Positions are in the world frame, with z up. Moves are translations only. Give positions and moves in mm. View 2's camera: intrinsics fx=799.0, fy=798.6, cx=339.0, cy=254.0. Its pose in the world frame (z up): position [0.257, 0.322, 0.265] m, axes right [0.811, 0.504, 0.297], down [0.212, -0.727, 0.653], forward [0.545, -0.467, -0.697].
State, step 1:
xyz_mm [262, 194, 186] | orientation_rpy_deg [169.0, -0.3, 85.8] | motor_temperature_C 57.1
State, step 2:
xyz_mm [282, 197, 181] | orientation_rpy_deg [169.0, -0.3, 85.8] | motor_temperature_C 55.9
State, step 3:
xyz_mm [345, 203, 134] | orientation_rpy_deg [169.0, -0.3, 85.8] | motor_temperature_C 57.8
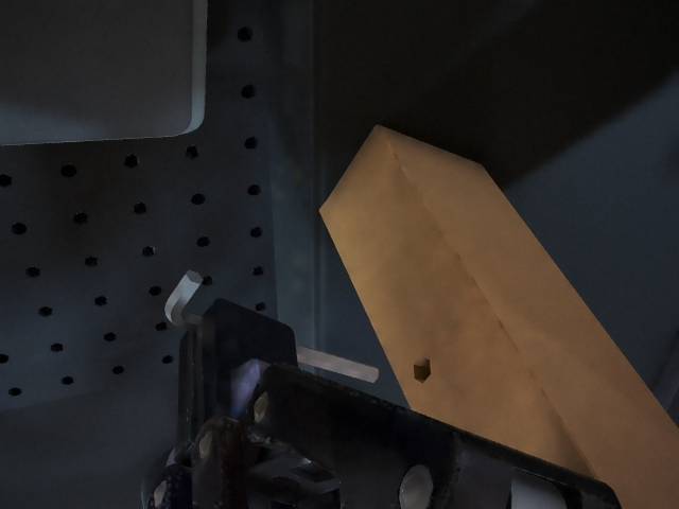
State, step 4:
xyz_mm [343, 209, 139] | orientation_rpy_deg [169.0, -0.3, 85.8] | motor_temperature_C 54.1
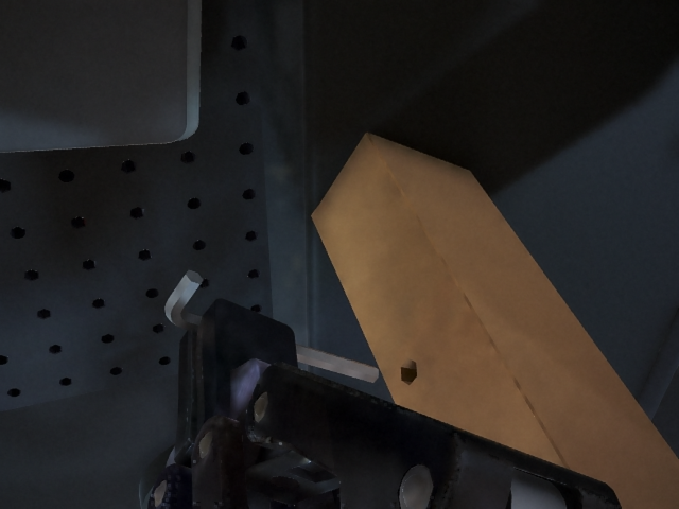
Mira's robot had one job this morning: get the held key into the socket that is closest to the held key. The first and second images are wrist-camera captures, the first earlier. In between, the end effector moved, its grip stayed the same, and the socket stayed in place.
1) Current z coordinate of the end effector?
139

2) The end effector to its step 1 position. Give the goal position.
[262, 194, 186]

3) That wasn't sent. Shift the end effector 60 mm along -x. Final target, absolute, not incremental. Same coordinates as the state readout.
[283, 209, 139]
